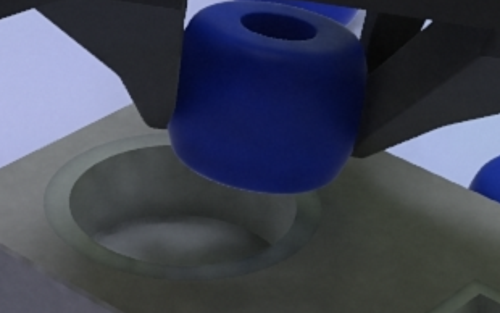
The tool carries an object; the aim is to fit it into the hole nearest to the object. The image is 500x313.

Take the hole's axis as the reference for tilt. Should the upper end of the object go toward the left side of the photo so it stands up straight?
Yes
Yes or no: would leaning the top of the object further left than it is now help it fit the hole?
yes
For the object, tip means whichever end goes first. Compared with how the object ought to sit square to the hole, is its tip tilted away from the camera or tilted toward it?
Toward it
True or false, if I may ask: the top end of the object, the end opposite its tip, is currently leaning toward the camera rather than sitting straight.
False
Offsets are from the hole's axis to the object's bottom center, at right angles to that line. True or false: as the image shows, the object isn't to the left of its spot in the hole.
True
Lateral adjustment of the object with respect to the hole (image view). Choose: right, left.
Left
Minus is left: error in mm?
10.0 mm
